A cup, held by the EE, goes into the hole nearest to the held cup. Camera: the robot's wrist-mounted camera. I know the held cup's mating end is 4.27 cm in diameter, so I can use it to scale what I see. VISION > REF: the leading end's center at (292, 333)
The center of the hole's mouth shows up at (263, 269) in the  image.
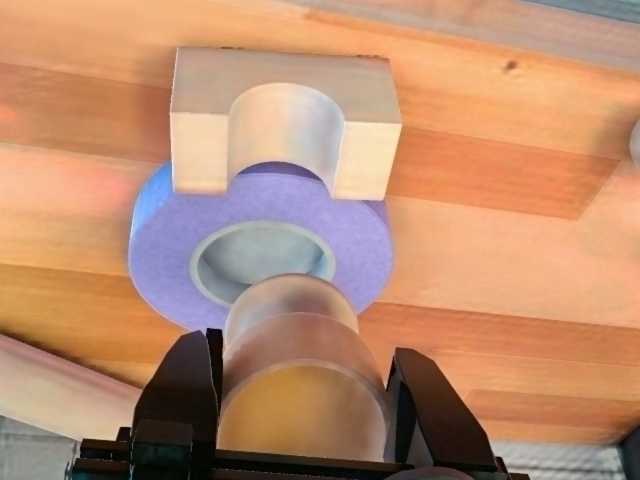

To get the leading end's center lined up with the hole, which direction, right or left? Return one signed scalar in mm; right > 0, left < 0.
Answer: -8.9
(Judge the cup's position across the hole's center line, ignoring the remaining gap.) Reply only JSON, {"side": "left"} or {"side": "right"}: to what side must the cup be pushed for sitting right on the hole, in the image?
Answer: {"side": "left"}
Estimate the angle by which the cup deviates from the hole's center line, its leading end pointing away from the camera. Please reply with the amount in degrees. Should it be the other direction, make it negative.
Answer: +27
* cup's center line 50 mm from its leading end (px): (301, 425)
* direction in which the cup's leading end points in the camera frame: [-0.08, -0.37, 0.93]
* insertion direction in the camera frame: [-0.06, -0.75, 0.66]
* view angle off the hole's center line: 51°
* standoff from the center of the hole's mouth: 26.4 mm
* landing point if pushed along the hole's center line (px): (289, 269)
